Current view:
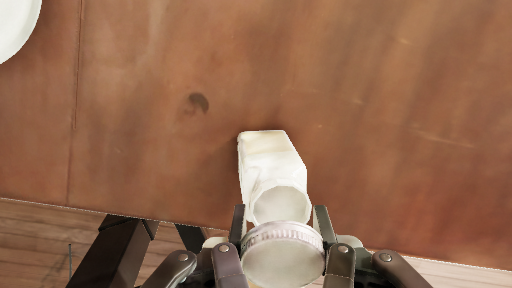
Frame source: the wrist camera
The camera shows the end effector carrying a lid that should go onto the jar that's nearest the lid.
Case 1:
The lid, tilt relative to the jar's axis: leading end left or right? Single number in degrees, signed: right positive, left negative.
9

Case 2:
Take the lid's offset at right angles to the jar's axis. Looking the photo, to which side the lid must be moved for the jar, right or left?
Right

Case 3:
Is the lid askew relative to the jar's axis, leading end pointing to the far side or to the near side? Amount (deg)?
13° to the near side
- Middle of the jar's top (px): [281, 211]
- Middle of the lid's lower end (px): [281, 249]
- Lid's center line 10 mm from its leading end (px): [282, 266]
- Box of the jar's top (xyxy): [250, 183, 311, 237]
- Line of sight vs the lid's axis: 52°
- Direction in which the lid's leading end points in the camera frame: [0.00, -0.57, 0.82]
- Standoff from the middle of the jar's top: 0.0365 m
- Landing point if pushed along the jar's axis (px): [271, 212]
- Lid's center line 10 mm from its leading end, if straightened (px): [284, 262]
